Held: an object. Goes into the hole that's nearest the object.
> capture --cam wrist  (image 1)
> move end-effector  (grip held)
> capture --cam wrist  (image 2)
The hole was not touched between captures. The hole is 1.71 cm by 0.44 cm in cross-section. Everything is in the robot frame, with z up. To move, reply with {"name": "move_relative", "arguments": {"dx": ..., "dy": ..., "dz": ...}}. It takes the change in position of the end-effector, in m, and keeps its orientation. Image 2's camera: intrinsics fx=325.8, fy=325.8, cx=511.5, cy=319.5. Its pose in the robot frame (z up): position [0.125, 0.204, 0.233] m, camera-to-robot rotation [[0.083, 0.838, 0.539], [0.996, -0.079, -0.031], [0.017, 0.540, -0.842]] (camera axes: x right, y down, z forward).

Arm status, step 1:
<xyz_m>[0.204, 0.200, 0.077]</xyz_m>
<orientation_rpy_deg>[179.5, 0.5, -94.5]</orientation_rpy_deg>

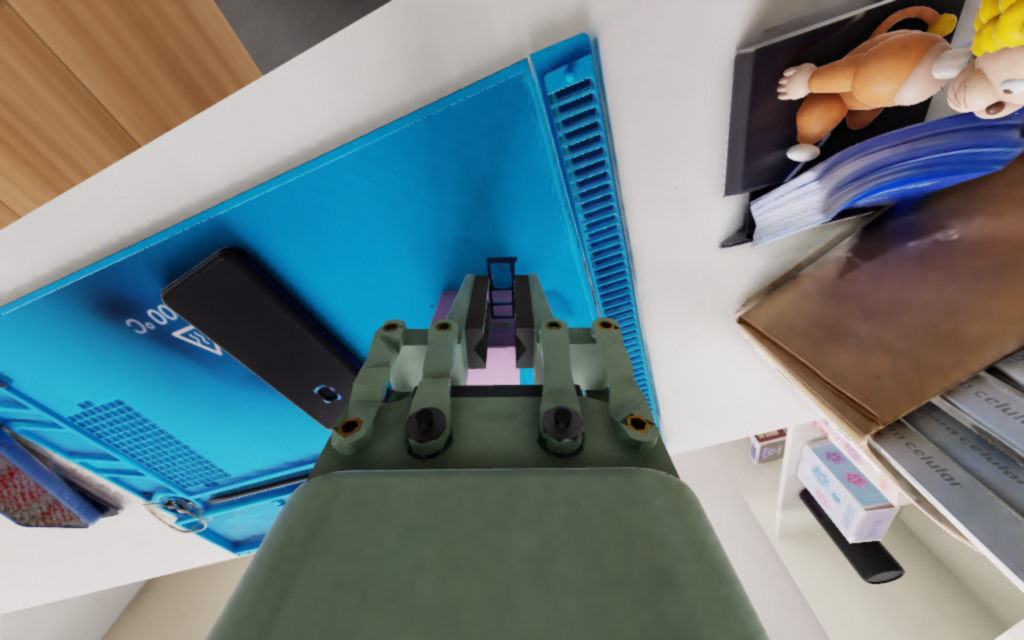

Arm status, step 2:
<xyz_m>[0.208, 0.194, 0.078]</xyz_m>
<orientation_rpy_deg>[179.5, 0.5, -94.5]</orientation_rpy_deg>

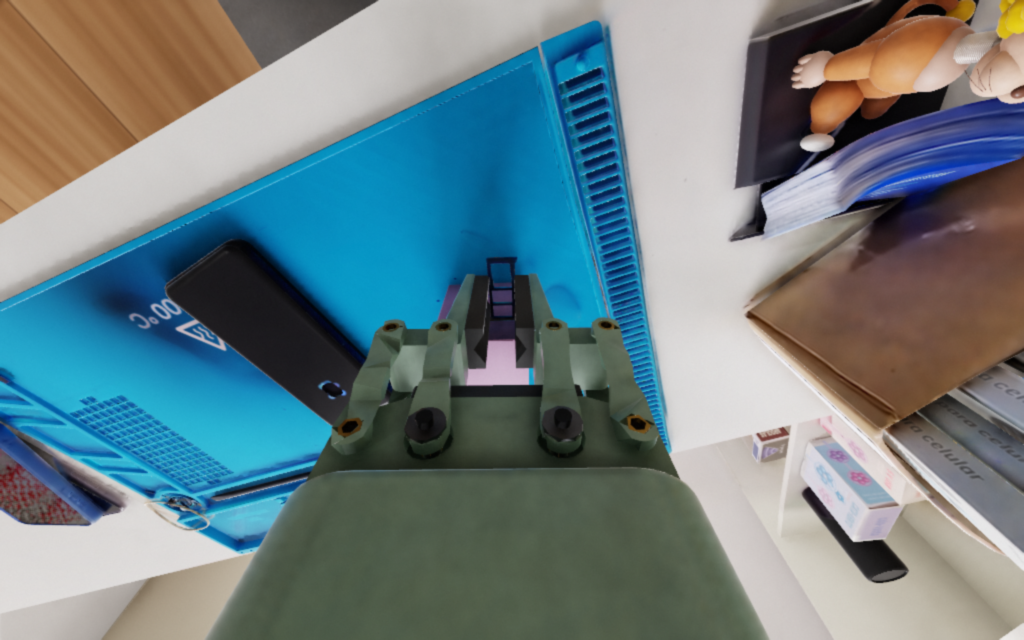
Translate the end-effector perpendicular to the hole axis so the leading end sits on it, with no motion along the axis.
{"name": "move_relative", "arguments": {"dx": 0.000, "dy": 0.000, "dz": -0.002}}
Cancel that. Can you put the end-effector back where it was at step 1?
{"name": "move_relative", "arguments": {"dx": -0.004, "dy": 0.006, "dz": -0.001}}
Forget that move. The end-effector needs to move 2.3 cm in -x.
{"name": "move_relative", "arguments": {"dx": -0.023, "dy": 0.000, "dz": 0.000}}
